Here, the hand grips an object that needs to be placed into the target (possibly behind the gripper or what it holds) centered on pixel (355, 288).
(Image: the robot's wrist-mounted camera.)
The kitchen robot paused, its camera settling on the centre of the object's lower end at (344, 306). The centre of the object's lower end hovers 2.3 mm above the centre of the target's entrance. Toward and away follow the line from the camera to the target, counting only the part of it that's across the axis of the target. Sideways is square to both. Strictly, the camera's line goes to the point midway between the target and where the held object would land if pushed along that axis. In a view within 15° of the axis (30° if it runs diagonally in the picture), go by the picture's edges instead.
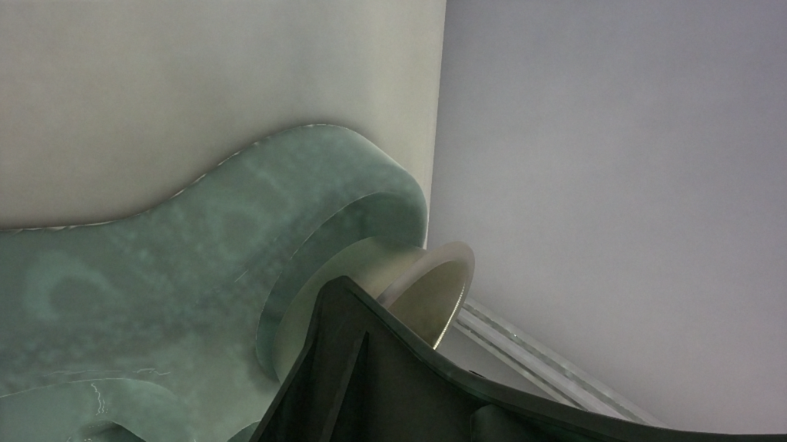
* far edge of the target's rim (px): (385, 315)
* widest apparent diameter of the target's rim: 226 px
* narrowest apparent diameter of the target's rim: 109 px
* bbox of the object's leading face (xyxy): [270, 234, 399, 376]
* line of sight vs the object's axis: 63°
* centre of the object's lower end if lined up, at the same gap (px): (357, 290)
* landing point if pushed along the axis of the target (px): (342, 304)
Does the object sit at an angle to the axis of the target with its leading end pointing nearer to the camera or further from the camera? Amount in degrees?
nearer, 1°
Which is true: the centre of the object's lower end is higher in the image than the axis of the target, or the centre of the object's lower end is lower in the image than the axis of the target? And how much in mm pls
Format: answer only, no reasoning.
lower, 11.4 mm
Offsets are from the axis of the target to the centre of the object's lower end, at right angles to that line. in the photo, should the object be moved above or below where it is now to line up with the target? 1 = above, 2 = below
1
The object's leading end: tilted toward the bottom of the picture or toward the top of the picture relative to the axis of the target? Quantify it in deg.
up, 1°
